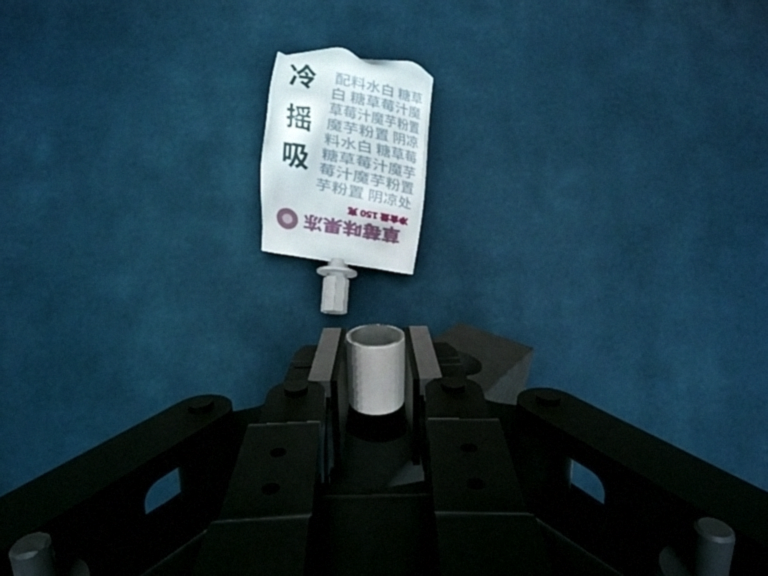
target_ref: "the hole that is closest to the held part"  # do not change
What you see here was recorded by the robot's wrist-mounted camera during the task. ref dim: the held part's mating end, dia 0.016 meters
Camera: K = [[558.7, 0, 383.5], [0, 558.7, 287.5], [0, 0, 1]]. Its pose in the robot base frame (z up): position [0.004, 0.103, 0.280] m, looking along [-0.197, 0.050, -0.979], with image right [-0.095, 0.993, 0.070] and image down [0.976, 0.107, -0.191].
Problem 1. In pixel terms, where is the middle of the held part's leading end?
[376, 401]

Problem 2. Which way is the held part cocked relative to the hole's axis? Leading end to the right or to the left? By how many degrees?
7° right

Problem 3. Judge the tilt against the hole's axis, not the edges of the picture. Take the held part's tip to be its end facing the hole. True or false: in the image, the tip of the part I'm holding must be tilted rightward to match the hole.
False

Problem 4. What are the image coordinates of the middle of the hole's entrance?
[374, 421]

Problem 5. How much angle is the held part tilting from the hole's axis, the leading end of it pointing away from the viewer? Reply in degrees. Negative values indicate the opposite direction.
-1

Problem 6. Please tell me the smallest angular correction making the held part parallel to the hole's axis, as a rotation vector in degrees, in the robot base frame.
[-4, 2, -6]

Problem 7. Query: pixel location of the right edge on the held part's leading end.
[403, 401]

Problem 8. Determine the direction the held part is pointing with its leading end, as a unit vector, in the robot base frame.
[0.86, 0.12, -0.49]

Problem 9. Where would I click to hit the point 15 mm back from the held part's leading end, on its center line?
[375, 353]

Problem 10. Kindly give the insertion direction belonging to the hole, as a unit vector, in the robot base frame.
[0.86, 0.00, -0.52]

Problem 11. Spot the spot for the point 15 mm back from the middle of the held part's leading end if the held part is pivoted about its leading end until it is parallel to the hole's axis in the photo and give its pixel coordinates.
[382, 354]

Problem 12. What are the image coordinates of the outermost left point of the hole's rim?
[341, 417]

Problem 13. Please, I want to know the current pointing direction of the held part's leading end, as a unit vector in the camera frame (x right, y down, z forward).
[0.01, 0.95, 0.32]

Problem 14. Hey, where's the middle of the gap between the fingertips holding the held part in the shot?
[376, 369]

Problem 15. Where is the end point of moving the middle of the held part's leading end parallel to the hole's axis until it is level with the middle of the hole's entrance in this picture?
[373, 424]

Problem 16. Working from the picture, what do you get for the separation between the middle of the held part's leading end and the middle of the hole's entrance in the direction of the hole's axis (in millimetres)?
8
